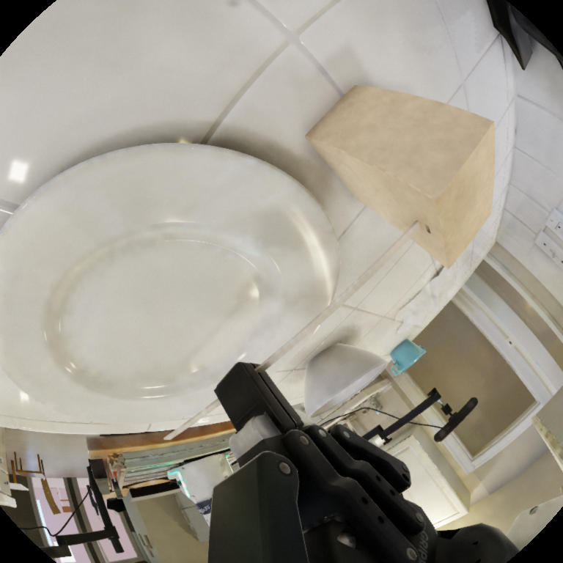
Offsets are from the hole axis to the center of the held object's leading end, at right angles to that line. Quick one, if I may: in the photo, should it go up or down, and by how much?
Down, 4.0 mm

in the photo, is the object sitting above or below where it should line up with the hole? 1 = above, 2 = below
1

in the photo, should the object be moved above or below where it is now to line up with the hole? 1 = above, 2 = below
2

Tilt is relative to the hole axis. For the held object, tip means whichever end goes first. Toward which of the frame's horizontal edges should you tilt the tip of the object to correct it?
Toward the top edge

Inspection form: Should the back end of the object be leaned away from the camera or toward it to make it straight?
The back end should be leaned 5° away from the camera.

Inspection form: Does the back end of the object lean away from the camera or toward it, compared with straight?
The back end leans 5° toward the camera.

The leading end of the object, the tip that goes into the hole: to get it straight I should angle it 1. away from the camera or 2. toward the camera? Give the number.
2
